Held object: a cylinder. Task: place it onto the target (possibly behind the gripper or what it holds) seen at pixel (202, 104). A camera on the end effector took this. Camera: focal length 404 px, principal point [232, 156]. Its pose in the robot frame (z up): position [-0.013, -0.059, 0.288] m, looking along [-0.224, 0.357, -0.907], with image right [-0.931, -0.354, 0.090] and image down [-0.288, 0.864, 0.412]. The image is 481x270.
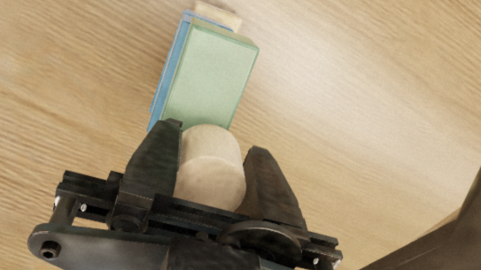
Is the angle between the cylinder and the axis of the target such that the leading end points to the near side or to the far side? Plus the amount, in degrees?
near side, 3 degrees
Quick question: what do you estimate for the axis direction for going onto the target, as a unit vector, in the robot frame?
[0.00, 0.00, -1.00]
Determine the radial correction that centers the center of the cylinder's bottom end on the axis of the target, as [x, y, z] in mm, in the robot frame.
[9.0, -21.0, 0.0]
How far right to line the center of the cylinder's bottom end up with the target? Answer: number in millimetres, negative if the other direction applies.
0.0
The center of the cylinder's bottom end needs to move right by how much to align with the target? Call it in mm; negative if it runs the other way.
0.0
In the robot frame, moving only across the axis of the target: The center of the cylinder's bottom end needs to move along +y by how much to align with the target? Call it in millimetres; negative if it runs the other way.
-21.0
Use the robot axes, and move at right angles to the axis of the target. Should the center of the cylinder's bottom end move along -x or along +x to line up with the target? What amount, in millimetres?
+x, 9.0 mm
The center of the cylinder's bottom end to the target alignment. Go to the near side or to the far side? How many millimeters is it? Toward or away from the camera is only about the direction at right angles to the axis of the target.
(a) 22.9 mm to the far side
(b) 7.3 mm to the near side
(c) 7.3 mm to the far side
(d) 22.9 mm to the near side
d
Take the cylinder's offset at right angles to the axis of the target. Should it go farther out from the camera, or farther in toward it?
Farther in toward the camera, 22.9 mm.
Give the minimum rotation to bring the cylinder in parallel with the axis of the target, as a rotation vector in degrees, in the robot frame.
[3, 0, 0]
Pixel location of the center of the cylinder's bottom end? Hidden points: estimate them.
[206, 154]
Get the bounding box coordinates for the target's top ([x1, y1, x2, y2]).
[149, 22, 261, 173]
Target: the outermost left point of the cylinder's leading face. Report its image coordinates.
[172, 156]
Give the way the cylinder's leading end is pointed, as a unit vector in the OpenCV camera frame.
[-0.08, -0.46, 0.88]
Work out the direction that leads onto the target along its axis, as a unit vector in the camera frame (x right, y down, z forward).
[-0.09, -0.41, 0.91]
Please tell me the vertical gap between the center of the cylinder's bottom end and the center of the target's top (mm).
1.8 mm
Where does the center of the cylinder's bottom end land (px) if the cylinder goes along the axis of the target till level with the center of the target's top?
[206, 152]
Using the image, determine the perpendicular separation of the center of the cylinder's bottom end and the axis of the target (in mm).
22.9 mm
